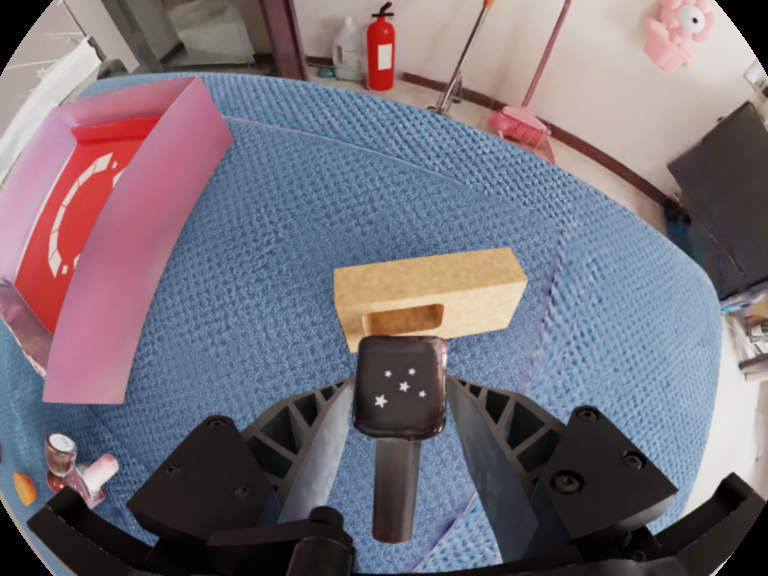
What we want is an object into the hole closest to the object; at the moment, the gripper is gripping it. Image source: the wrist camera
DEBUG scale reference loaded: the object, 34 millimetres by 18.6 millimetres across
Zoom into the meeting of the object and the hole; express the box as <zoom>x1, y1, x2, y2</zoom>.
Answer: <zoom>230, 246, 560, 576</zoom>
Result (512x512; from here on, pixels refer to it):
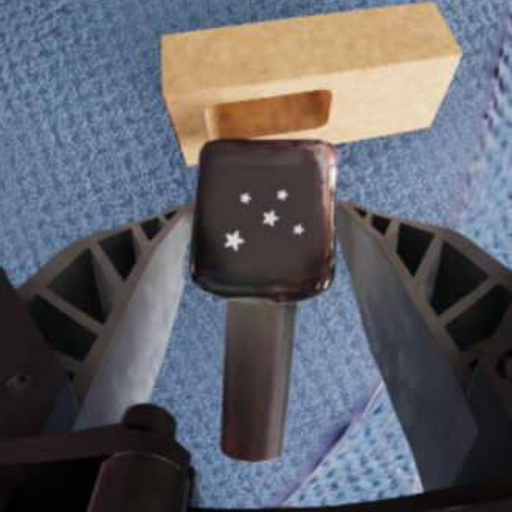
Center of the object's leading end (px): (270, 148)
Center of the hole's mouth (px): (269, 117)
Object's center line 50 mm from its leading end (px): (259, 346)
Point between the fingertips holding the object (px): (265, 209)
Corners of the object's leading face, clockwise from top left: (199, 137), (334, 137), (334, 157), (216, 156)
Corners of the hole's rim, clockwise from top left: (203, 105), (333, 87), (327, 126), (211, 143)
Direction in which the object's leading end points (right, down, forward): [0.06, -0.90, 0.43]
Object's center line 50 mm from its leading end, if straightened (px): (306, 344)
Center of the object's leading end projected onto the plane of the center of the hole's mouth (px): (262, 109)
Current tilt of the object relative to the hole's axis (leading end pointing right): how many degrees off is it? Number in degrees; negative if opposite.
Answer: 13
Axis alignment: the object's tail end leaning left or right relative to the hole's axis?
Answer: Left
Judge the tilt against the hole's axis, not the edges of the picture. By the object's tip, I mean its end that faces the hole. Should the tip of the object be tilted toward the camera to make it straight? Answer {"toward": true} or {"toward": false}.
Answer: {"toward": false}
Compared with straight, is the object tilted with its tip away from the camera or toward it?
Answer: It's tilted with its tip toward the camera.
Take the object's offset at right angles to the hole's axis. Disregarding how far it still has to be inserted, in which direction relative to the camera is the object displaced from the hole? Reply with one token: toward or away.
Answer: toward
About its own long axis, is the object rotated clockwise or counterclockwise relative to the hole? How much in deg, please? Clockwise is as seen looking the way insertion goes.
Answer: Counterclockwise, 8 deg
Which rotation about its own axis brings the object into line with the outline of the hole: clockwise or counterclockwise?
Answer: Clockwise
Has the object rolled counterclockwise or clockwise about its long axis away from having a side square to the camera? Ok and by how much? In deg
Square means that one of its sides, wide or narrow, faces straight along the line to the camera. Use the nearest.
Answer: Counterclockwise, 8 deg
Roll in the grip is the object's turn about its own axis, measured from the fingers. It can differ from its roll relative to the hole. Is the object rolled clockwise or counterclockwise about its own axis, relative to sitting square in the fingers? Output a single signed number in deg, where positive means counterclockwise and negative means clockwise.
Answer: 8
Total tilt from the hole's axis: 18 deg
